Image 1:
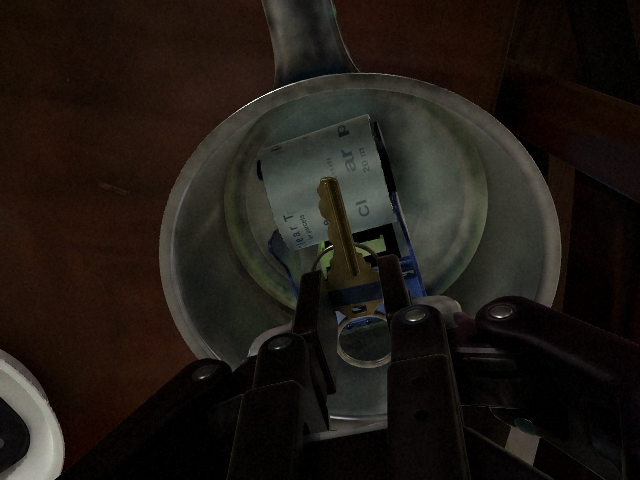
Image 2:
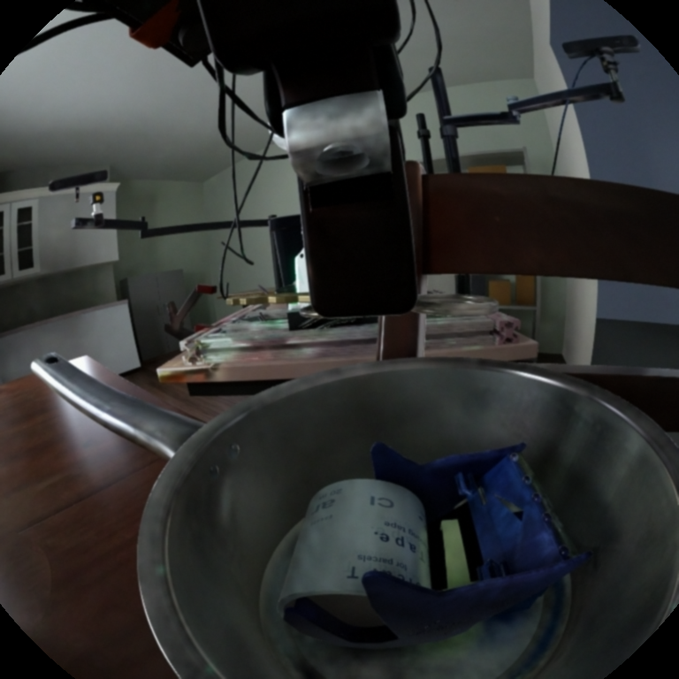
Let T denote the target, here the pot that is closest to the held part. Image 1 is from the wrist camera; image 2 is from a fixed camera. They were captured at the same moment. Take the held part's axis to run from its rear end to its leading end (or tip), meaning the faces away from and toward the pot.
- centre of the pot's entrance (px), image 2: (436, 445)
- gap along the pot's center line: 36.0 mm
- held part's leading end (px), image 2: (399, 311)
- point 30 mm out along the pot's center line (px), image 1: (357, 319)
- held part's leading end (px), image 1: (358, 305)
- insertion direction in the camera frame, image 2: [0.10, 0.97, 0.24]
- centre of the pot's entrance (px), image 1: (356, 277)
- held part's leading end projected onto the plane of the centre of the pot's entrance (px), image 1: (356, 256)

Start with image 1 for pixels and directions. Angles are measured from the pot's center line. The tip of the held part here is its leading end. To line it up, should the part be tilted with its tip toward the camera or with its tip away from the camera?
Tilt it 3° with its tip away from the camera.

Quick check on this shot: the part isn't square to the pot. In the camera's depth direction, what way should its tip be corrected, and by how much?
Away from the camera, 3°
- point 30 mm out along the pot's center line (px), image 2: (439, 336)
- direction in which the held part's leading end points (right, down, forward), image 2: [0.04, 0.97, 0.24]

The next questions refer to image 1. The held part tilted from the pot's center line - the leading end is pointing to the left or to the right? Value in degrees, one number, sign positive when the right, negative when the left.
-1

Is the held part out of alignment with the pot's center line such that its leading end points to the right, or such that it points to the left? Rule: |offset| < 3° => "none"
none
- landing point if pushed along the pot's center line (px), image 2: (403, 441)

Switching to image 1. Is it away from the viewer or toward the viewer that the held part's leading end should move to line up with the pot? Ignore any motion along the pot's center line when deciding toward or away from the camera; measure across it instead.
away

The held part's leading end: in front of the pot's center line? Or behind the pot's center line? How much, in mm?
9.3 mm in front
